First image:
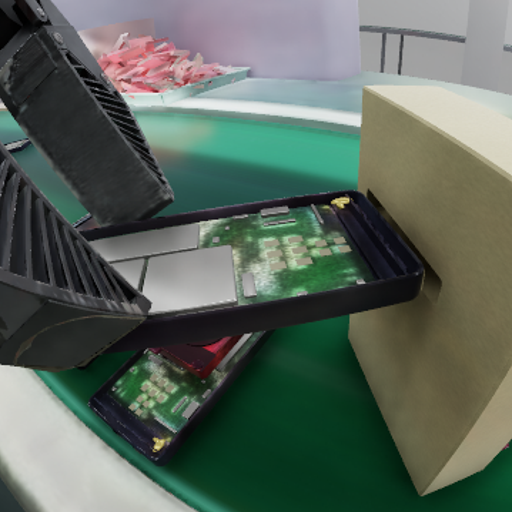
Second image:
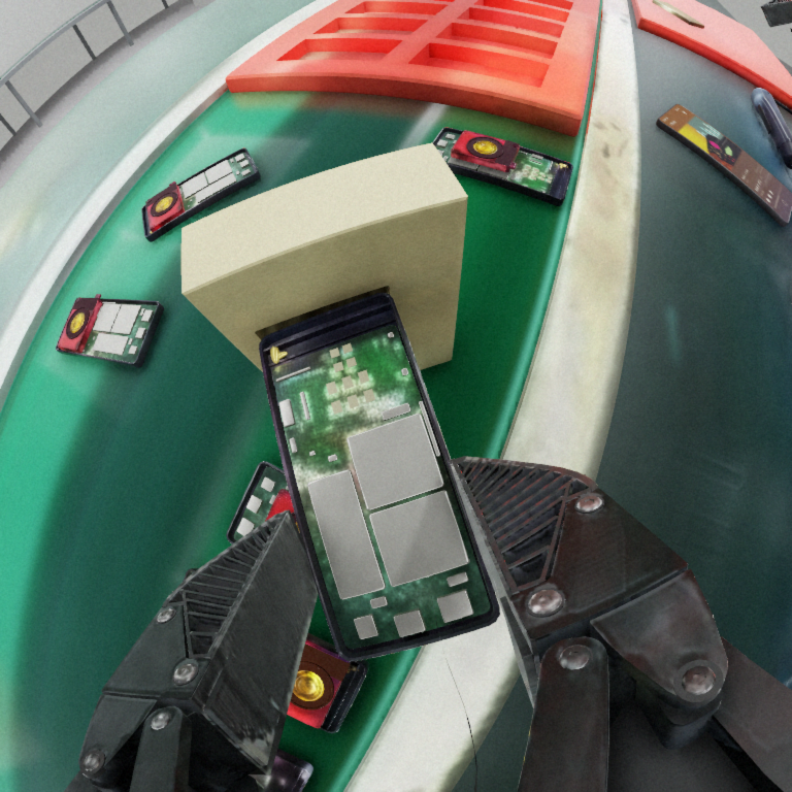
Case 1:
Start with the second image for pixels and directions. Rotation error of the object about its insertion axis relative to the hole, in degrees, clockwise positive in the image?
-3
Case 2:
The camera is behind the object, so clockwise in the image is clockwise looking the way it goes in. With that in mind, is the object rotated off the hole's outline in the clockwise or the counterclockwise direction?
It's rotated off in the counterclockwise direction.
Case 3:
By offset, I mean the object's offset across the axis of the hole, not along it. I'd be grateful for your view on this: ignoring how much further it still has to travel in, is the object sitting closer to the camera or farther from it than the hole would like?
closer
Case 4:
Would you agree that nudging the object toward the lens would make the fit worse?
Yes
